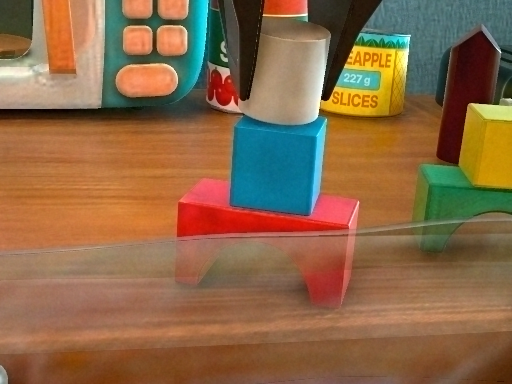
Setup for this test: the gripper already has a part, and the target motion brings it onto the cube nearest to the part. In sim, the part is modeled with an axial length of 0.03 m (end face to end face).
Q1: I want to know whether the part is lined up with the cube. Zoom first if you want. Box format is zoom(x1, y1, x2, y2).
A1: zoom(180, 0, 370, 190)
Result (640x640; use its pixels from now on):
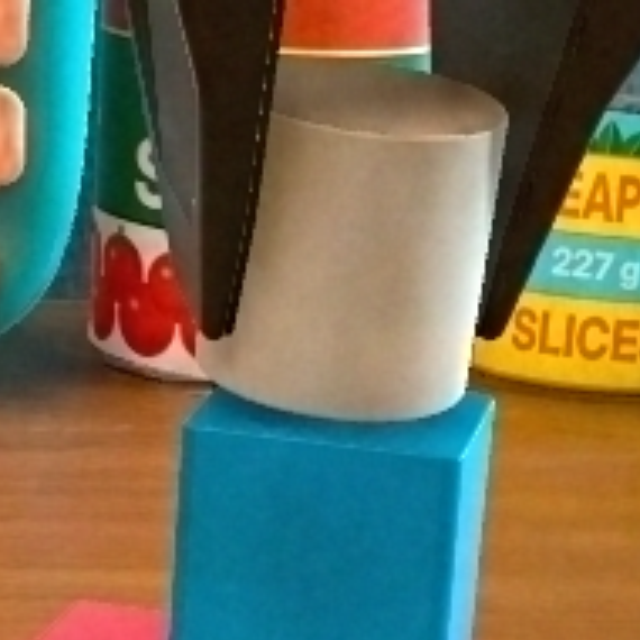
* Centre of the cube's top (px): [342, 409]
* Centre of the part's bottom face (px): [329, 372]
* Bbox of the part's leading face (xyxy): [195, 324, 463, 423]
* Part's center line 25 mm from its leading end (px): [361, 141]
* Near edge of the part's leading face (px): [324, 420]
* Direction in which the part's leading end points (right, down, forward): [-0.12, 0.90, 0.43]
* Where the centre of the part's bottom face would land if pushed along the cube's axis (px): [327, 401]
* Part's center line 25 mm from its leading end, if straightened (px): [349, 133]
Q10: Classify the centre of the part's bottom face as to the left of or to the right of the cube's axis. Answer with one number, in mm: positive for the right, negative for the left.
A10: -1.7
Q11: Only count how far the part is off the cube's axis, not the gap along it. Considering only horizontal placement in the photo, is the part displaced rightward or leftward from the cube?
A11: It's displaced leftward.
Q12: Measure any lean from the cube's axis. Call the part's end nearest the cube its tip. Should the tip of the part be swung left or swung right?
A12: It should be swung right.
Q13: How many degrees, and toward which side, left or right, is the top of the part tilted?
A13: 3 degrees, right
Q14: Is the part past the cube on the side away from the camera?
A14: Yes
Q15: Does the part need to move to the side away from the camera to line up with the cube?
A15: No
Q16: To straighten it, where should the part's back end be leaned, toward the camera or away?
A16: It should be leaned away from the camera.
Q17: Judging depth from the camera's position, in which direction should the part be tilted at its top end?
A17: Away from the camera's position
